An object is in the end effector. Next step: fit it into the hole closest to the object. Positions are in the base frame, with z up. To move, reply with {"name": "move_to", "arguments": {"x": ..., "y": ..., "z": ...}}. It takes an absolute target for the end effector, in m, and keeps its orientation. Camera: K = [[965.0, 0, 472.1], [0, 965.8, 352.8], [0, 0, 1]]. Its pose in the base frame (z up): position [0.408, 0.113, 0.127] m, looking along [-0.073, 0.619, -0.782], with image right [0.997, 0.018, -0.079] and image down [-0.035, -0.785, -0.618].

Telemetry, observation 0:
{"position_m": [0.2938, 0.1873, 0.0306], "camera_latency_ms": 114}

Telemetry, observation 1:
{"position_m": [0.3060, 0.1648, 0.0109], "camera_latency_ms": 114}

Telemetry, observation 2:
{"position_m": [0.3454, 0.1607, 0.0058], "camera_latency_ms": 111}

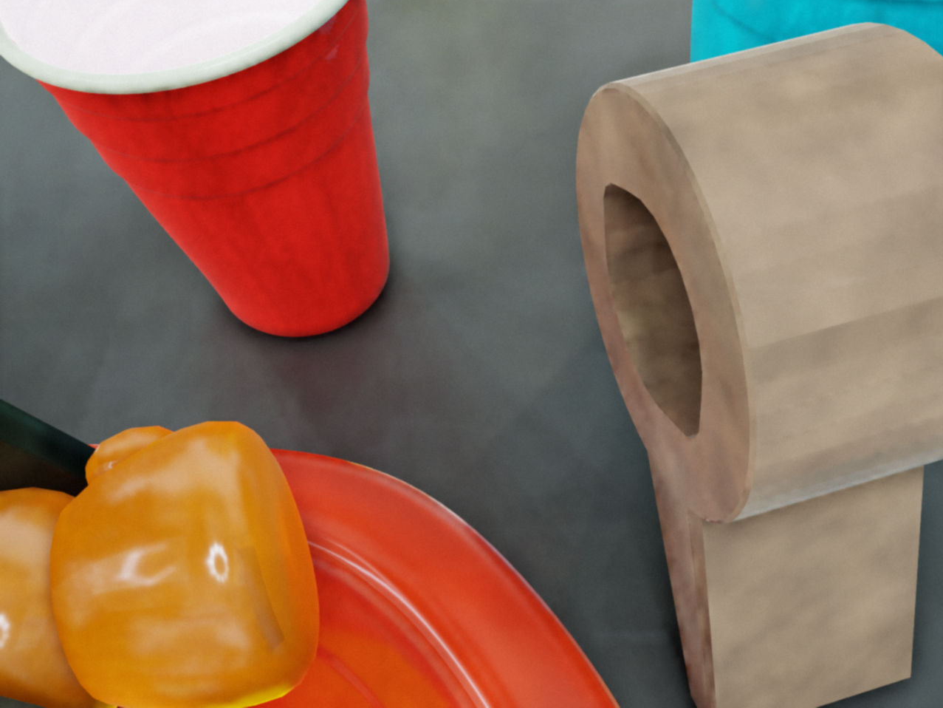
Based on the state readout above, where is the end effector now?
[0.3454, 0.1607, 0.0058]
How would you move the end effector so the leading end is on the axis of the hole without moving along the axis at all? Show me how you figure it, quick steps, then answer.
Now at [0.3454, 0.1607, 0.0058]
Move by [-0.0069, 0.0233, -0.0038]
x: 0.3454 - 0.0069 = 0.3385
y: 0.1607 + 0.0233 = 0.1840
z: 0.0058 - 0.0038 = 0.0020
Final answer: {"name": "move_to", "arguments": {"x": 0.3385, "y": 0.1840, "z": 0.0020}}
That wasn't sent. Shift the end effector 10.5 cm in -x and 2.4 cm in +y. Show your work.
Now at [0.3454, 0.1607, 0.0058]
Move by [-0.1050, 0.0240, 0.0000]
x: 0.3454 - 0.1050 = 0.2404
y: 0.1607 + 0.0240 = 0.1847
z: 0.0058 + 0.0000 = 0.0058
Final answer: {"name": "move_to", "arguments": {"x": 0.2404, "y": 0.1847, "z": 0.0058}}
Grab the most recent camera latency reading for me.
111 ms
